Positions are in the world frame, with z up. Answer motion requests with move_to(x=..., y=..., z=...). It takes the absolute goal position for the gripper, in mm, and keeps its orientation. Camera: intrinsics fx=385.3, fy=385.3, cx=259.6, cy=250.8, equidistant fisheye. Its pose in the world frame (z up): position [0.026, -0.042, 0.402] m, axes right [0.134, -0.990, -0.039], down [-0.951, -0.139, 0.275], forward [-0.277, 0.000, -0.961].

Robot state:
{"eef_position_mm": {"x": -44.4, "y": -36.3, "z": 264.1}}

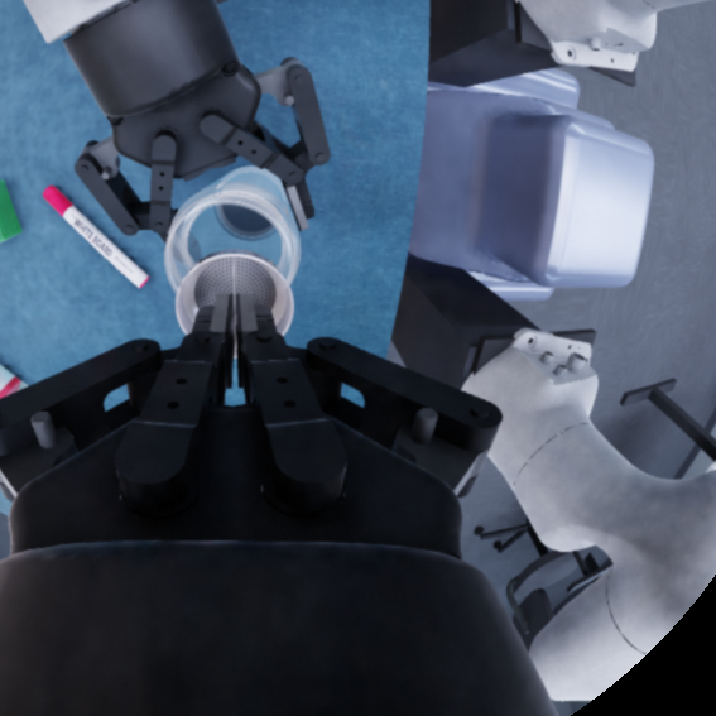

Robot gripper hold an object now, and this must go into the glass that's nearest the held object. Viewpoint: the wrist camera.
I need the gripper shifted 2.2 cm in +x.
move_to(x=-22.4, y=-36.3, z=264.1)
